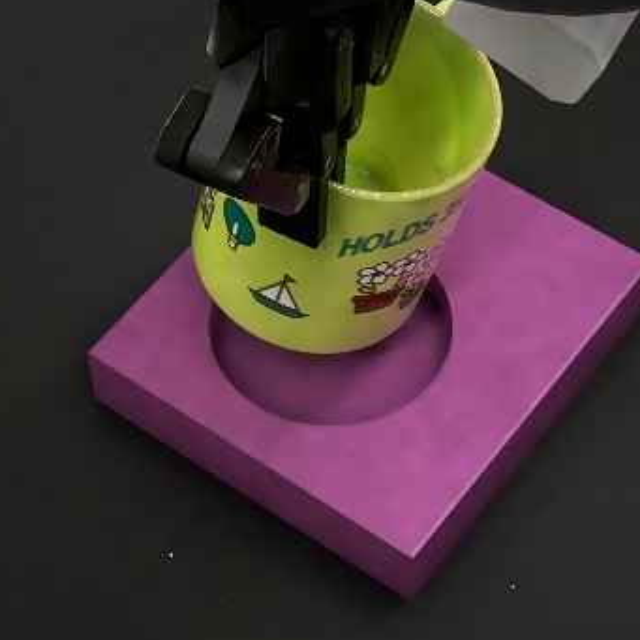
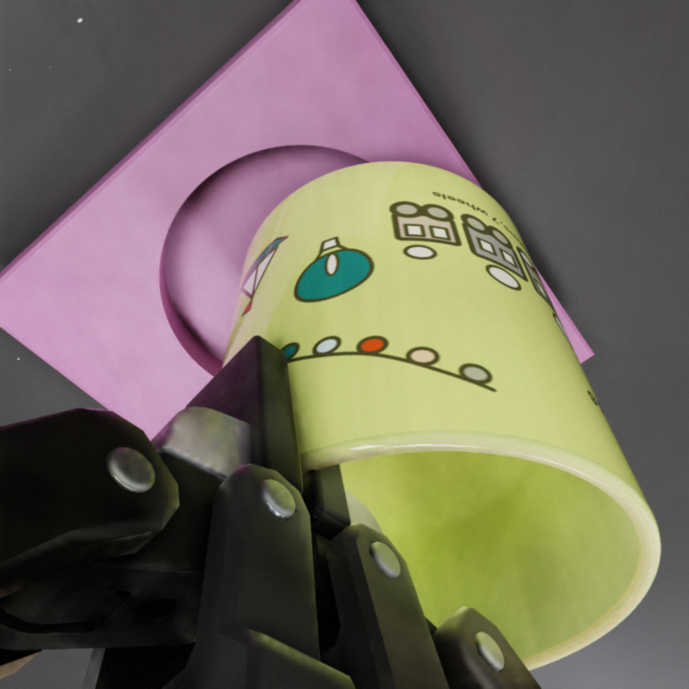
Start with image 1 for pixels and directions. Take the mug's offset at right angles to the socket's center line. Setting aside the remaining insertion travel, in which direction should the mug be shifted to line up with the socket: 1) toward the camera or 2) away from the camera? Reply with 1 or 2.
1

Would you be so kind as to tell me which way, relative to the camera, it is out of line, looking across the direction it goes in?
Away from the camera

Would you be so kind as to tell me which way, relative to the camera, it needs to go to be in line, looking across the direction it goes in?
Toward the camera

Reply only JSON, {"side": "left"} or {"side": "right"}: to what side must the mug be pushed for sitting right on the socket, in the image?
{"side": "right"}

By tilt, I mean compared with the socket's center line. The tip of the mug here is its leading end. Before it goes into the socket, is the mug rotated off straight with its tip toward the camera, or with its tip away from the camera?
It's rotated with its tip away from the camera.

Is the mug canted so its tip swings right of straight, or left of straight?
Left

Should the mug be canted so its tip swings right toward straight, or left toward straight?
Right
